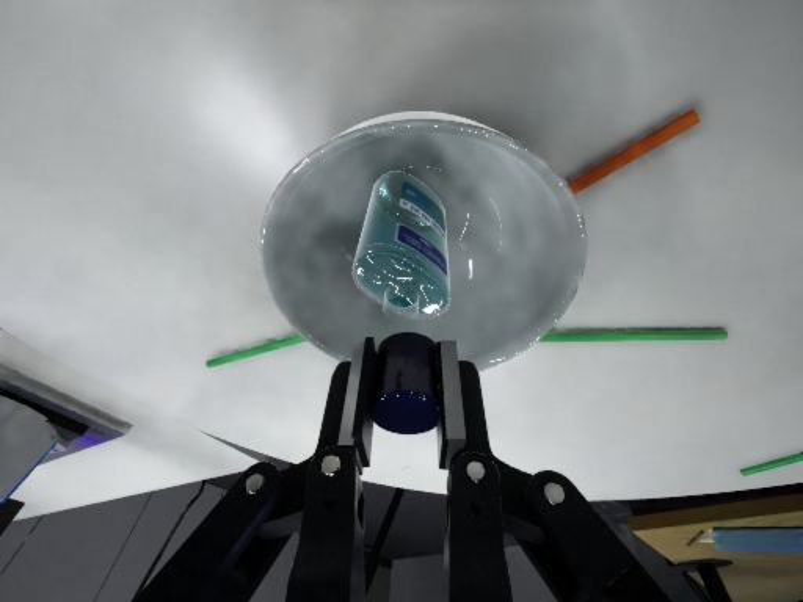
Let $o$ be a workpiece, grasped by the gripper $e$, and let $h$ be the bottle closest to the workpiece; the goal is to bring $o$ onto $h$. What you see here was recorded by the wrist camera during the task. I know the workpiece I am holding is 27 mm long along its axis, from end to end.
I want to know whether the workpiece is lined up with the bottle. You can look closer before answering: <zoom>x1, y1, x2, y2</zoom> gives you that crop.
<zoom>270, 230, 520, 480</zoom>
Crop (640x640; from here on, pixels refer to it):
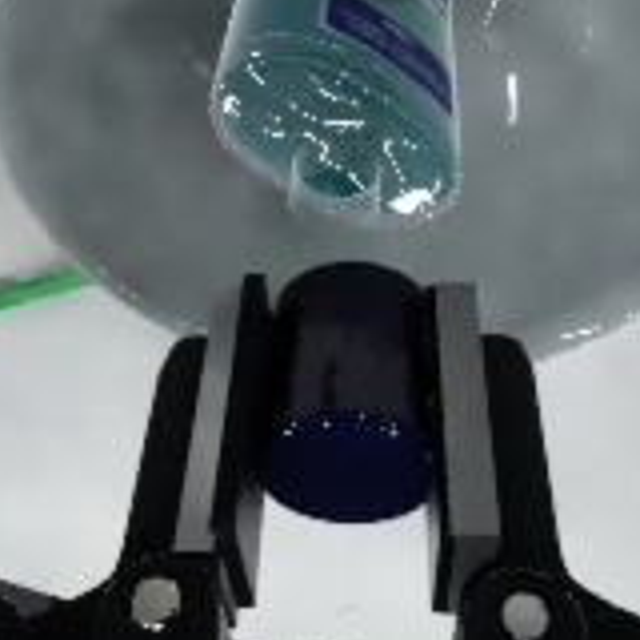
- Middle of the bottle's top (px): [336, 167]
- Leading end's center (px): [353, 317]
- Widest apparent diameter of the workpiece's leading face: 160 px
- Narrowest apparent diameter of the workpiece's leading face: 108 px
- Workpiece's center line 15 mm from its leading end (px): [350, 400]
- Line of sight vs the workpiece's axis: 48.1 degrees
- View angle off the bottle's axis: 42.6 degrees
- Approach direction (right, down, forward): [0.06, -0.69, 0.73]
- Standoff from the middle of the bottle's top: 32.2 mm
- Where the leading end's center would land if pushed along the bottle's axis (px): [362, 170]
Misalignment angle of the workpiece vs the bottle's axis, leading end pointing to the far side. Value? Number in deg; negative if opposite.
3.9
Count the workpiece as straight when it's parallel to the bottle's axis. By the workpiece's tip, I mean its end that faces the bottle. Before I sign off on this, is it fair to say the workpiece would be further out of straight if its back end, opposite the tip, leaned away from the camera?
No
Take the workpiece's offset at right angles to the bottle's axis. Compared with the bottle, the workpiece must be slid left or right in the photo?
Left
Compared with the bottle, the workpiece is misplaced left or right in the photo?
Right
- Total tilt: 4.0 degrees
